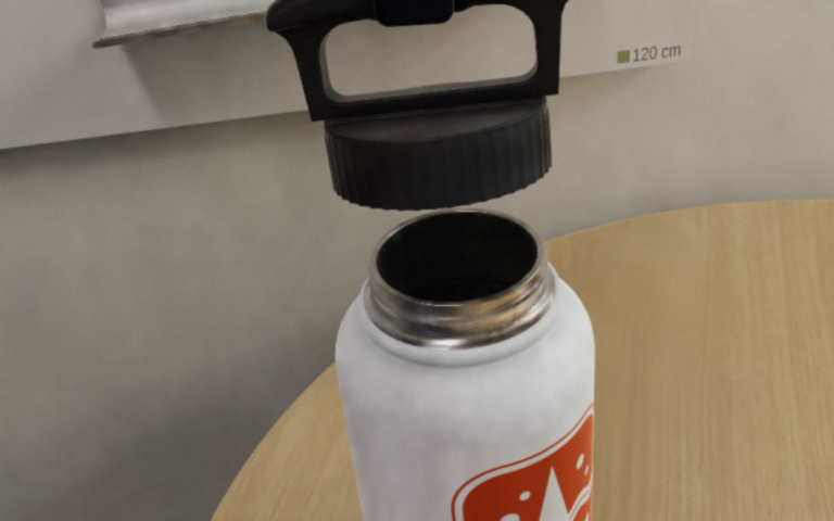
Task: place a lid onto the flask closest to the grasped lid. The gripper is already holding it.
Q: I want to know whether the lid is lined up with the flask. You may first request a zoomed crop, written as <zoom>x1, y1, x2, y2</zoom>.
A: <zoom>310, 0, 730, 420</zoom>
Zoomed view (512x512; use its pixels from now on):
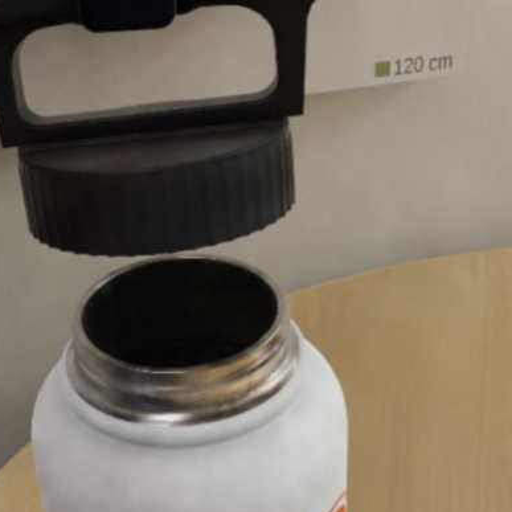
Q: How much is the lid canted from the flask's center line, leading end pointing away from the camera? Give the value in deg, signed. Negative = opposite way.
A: -11.3
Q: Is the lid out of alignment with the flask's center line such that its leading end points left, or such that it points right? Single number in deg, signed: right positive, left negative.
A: 1.8
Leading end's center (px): [161, 210]
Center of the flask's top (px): [178, 307]
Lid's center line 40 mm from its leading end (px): [143, 53]
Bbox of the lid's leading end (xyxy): [29, 170, 296, 257]
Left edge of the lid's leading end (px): [29, 225]
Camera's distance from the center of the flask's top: 31.2 cm
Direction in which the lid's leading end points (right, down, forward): [0.12, 0.92, 0.38]
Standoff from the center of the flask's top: 30 mm
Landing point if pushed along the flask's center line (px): [169, 307]
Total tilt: 11.4°
